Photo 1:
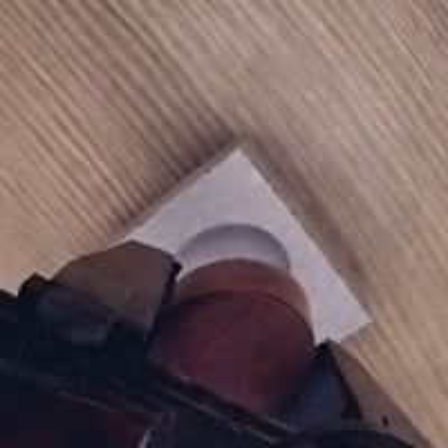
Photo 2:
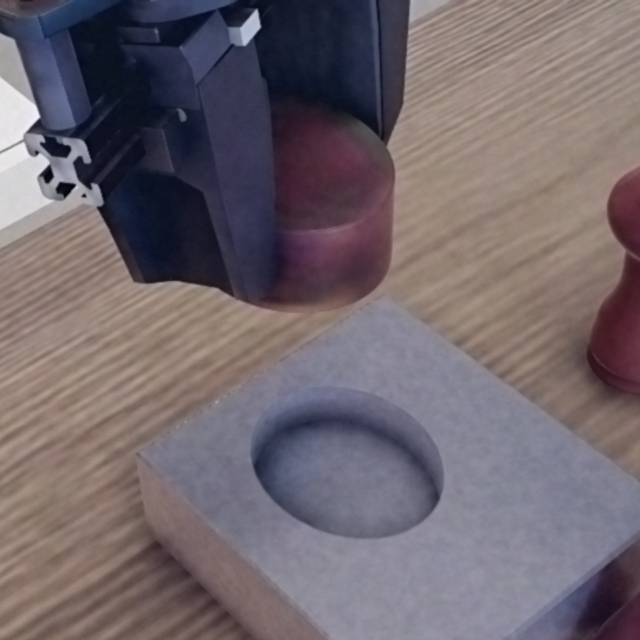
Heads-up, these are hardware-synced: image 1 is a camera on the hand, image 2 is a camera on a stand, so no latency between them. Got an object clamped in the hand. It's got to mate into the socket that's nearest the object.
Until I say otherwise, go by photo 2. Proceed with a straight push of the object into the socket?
Not yet. Move the object 11 mm to the right and 4 mm nearer to the camera. Then push it straight in.
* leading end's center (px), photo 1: [227, 330]
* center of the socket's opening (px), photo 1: [226, 280]
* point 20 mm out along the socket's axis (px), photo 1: [220, 307]
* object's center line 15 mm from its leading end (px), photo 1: [223, 363]
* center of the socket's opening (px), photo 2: [345, 459]
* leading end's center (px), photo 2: [285, 242]
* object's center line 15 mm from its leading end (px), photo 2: [284, 174]
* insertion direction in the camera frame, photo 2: [0.08, 0.64, 0.77]
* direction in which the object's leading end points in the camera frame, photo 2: [0.07, 0.65, 0.75]
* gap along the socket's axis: 55 mm
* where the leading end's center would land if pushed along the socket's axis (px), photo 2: [290, 442]
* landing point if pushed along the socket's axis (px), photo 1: [242, 248]
